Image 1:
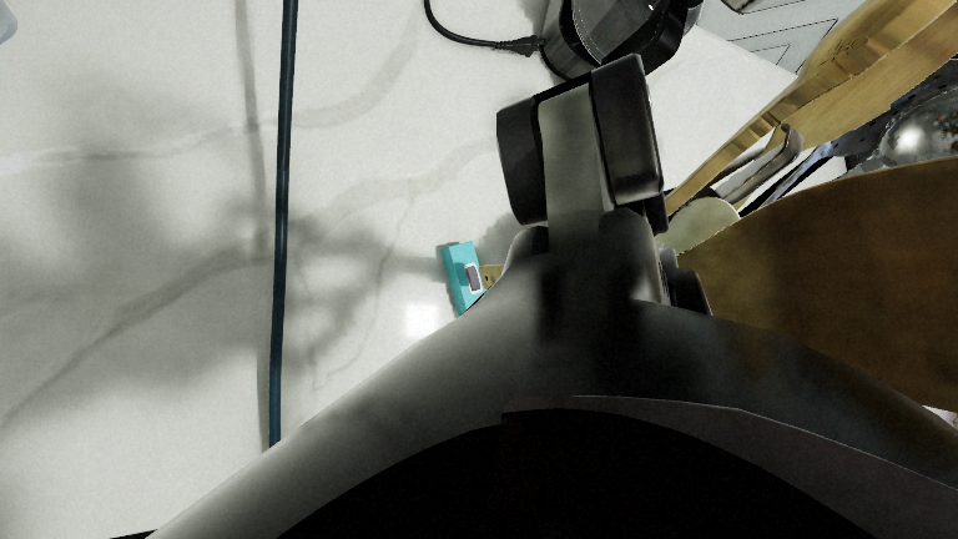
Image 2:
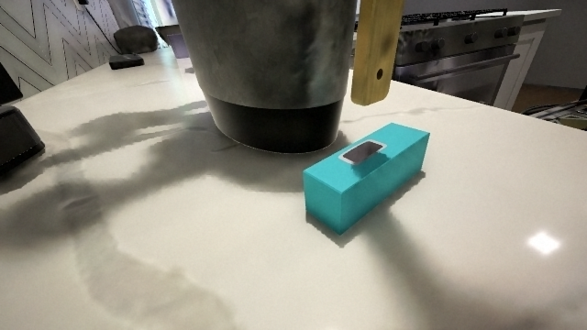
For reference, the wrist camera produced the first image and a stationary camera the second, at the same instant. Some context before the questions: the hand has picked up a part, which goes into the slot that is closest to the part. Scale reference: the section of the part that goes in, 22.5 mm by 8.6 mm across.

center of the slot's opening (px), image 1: (473, 278)
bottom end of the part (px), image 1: (484, 276)
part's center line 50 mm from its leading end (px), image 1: (509, 277)
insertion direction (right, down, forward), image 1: [-0.40, 0.07, 0.91]
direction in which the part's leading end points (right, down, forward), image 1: [-0.40, 0.01, 0.92]
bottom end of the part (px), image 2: (368, 102)
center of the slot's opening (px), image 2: (362, 150)
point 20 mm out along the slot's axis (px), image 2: (365, 118)
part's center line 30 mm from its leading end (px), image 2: (377, 35)
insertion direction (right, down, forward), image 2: [0.09, 0.84, 0.54]
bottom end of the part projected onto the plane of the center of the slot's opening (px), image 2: (364, 152)
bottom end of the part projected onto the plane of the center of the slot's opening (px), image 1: (472, 278)
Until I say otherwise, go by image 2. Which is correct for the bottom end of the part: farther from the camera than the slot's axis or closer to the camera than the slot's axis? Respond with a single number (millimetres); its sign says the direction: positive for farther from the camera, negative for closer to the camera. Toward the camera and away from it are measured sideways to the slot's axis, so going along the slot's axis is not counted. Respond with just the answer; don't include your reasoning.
-1
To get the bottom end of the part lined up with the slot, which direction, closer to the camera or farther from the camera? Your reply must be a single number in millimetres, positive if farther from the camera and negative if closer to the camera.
1
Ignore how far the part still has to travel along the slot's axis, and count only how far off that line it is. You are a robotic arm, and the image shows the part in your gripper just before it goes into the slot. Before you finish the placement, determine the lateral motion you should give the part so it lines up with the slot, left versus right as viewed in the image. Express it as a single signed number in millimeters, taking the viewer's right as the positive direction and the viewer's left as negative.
-1 mm
